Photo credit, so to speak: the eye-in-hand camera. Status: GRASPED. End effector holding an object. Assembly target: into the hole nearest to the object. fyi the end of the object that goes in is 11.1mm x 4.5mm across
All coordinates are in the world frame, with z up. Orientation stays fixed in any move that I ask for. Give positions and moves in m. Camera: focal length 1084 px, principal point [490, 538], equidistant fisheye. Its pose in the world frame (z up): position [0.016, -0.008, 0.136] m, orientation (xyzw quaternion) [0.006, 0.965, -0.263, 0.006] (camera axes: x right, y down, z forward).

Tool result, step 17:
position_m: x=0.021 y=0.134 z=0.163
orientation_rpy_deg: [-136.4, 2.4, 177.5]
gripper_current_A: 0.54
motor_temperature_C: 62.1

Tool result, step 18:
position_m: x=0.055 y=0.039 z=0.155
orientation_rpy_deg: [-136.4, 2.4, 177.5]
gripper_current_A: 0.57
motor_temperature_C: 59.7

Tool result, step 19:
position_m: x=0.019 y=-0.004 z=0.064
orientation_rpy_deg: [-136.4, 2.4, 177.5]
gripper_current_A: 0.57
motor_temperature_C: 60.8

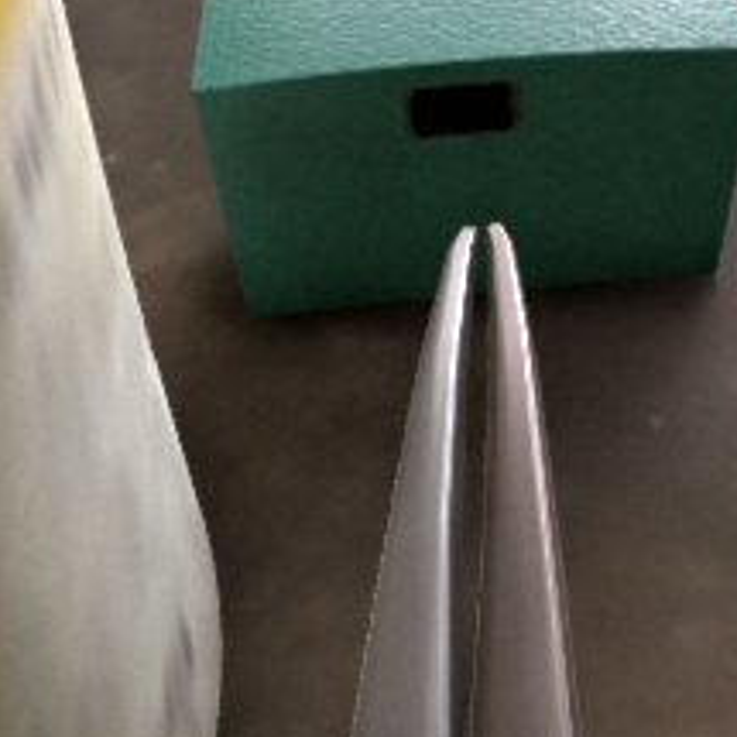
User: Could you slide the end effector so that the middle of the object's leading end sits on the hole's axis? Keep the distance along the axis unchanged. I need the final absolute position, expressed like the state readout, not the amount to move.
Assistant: x=0.018 y=-0.004 z=0.061
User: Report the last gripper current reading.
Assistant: 0.57 A
